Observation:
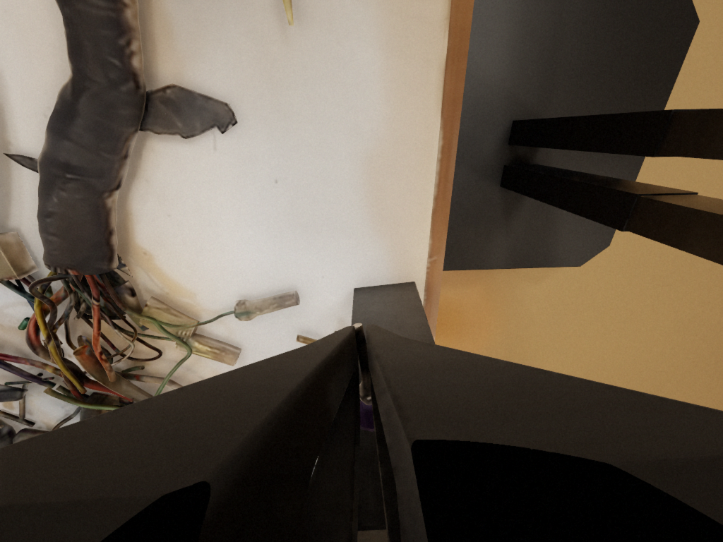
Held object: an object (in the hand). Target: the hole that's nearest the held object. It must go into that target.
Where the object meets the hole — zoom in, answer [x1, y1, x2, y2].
[290, 300, 450, 460]
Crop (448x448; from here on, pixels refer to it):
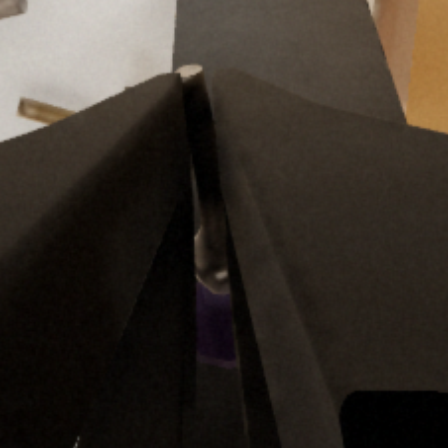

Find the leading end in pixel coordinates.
[223, 283]

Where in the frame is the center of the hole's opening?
[229, 317]

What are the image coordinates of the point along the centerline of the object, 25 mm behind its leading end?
[186, 83]

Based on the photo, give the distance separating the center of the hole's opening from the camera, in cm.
10.1 cm

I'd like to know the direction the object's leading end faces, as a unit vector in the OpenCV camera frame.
[0.17, 0.96, 0.20]

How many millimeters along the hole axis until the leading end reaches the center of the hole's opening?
3.1 mm

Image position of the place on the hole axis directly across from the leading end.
[226, 298]

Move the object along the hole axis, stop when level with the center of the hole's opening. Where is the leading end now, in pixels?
[227, 301]

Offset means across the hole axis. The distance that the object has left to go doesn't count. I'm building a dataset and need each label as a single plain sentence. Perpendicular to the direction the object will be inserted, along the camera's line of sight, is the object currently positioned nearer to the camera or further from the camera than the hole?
It is positioned further from the camera.

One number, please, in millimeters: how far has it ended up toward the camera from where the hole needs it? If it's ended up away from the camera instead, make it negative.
-2.0 mm

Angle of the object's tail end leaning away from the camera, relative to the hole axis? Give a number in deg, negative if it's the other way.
+15
